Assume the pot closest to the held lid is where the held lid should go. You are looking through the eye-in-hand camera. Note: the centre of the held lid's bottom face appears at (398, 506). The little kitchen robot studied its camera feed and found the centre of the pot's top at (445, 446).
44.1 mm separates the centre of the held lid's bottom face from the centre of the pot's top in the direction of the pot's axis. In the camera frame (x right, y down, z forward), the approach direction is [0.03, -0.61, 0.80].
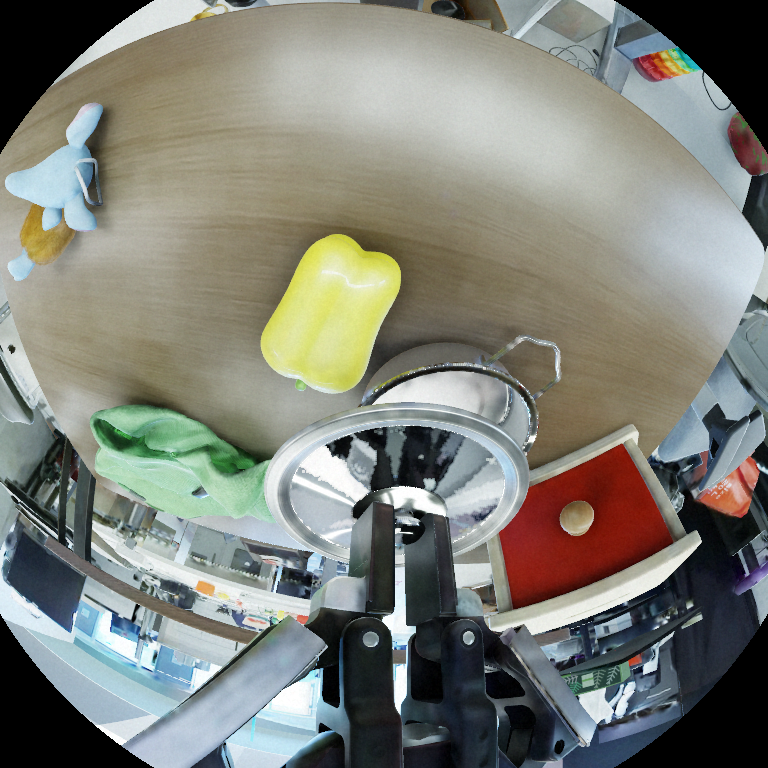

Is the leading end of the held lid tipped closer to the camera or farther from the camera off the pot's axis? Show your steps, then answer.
If it were straight, the held lid would be seen about 60° from end-on
It's seen about 55° from end-on
Its back end leans 60 - 55 = 5° closer to the camera, so its leading end points farther from the camera
Final answer: farther
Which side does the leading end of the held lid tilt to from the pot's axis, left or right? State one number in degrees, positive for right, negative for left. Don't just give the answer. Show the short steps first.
Leading end at (398, 506)
10 mm back along its center line: (399, 529)
If it were straight, that would be at (398, 530)
The difference has a component of 1.7 px right
At about 2.84 px/mm, that's 1.7 / 2.84 = 0.6 mm
Its back end leans asin(0.6 / 10) = 3° that way, so its leading end points left
Final answer: -3
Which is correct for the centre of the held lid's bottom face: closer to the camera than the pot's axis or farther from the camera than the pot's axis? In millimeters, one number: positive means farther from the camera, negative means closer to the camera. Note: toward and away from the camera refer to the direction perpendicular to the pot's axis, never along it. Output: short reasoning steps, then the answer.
Leading end at (398, 506), pot at (445, 446)
Gap along the axis ≈ 44.1 mm
Pushed straight on, it lands at (398, 424)
Its miss has a component of 26.5 px closer to the camera
Scale that way ≈ 1.39 px/mm
Offset = 26.5 / 1.39 = 19.1 mm
Final answer: -19.1
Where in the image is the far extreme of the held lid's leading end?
(408, 555)
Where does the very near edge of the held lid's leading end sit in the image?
(380, 419)
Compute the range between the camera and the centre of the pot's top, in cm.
15.9 cm
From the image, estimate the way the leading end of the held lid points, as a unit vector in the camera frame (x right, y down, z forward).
[-0.02, -0.53, 0.85]
